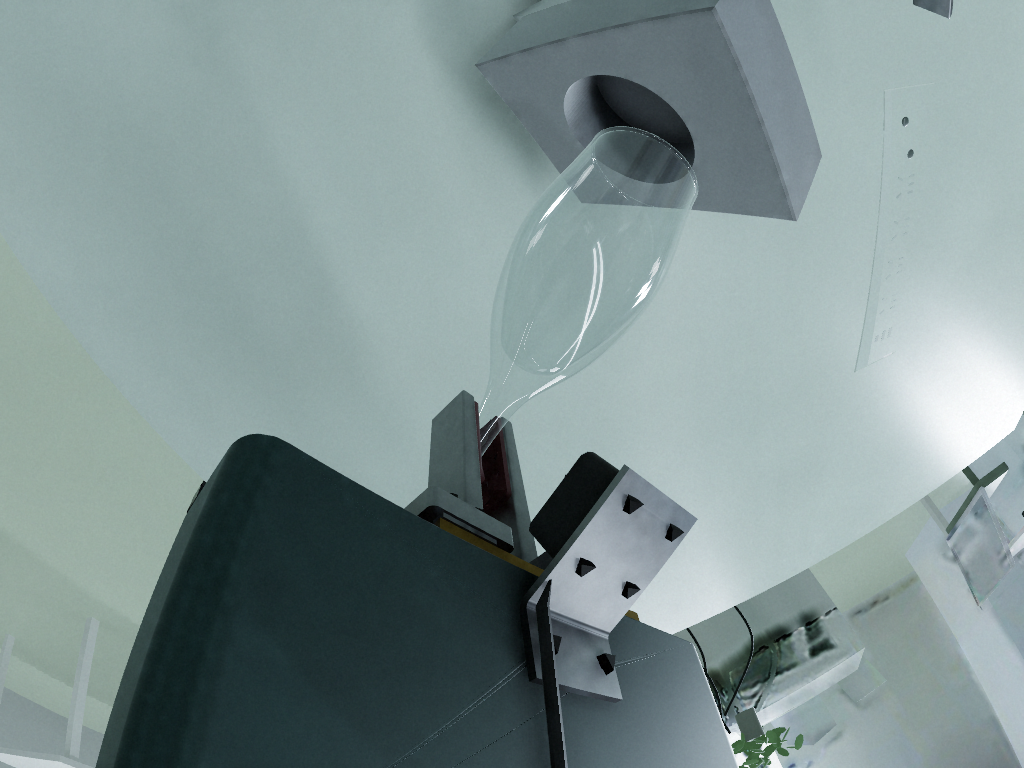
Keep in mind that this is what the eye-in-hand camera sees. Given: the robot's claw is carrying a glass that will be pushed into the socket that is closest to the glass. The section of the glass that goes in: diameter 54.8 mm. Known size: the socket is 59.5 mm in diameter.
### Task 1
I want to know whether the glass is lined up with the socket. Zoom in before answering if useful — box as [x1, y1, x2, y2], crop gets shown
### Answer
[380, 0, 880, 500]
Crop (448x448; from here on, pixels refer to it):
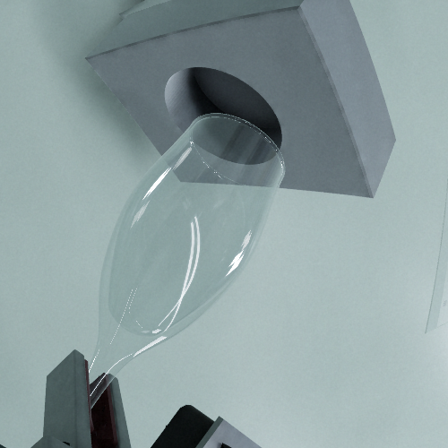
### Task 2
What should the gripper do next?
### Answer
Shift the glass 14 mm to the left and 7 mm nearer to the camera. Then push it straight in.
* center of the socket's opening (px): x=221, y=118
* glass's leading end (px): x=236, y=152
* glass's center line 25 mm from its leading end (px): x=212, y=190
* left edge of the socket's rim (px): x=166, y=85
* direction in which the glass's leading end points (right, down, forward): [0.52, -0.84, 0.16]
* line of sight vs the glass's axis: 54 deg
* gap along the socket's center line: 6 mm
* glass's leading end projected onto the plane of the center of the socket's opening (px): x=242, y=143
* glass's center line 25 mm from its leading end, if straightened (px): x=212, y=190
